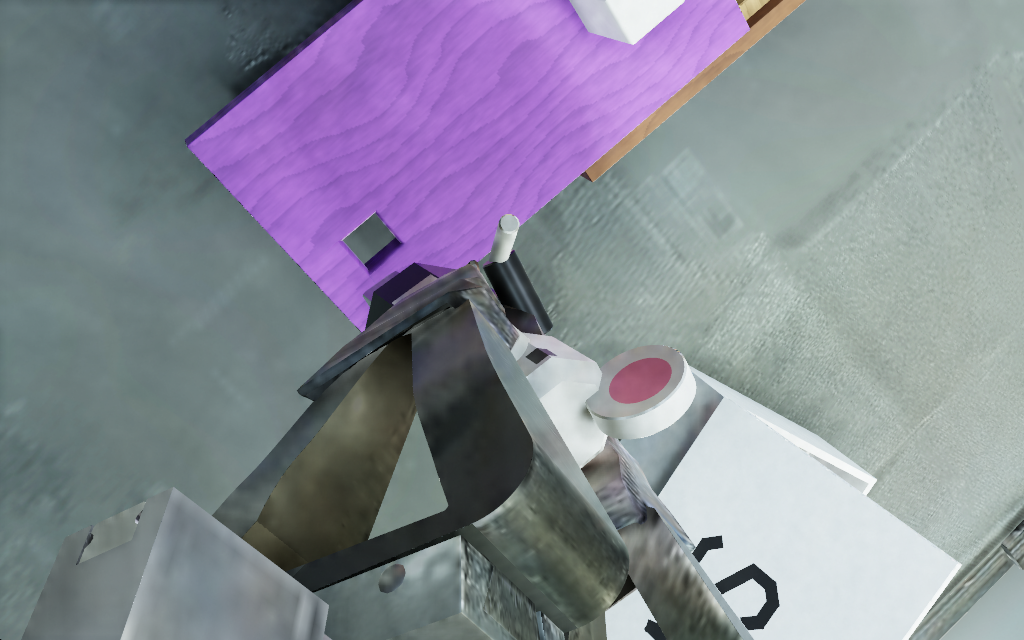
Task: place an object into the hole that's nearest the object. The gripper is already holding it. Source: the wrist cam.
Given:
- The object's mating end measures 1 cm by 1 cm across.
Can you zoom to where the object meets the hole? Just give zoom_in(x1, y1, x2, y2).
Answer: zoom_in(300, 180, 470, 350)
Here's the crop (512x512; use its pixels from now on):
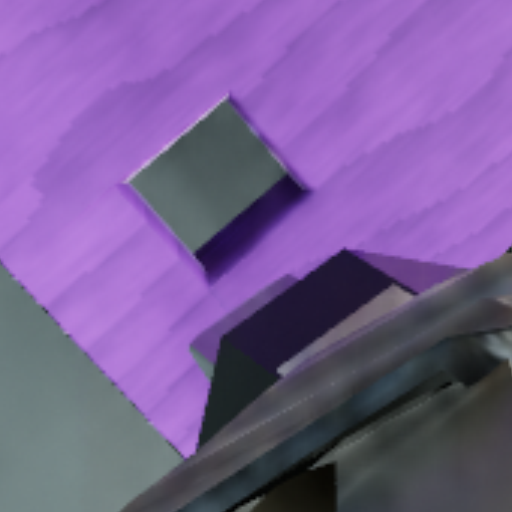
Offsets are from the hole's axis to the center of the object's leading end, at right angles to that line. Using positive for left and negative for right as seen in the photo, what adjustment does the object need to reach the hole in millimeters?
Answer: -4 mm
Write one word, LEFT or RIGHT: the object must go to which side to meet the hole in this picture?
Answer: RIGHT
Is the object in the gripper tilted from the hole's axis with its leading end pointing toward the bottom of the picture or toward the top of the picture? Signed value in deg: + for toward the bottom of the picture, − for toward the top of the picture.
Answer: +5
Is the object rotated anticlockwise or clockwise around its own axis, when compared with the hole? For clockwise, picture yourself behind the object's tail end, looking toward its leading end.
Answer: Clockwise
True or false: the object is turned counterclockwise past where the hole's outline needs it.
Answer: False
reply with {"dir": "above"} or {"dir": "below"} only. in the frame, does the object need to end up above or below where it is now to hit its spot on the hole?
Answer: {"dir": "above"}
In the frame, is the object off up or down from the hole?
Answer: down
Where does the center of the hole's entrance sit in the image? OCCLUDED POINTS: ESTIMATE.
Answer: (219, 188)
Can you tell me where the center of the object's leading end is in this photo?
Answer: (251, 345)
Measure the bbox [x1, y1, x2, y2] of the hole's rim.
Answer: [124, 96, 311, 279]
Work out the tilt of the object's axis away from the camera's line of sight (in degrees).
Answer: 26°
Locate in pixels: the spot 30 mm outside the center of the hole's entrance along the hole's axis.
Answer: (319, 308)
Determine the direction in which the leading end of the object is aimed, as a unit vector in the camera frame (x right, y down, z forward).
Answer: [-0.46, -0.28, 0.84]
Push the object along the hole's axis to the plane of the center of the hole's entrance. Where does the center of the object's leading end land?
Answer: (177, 247)
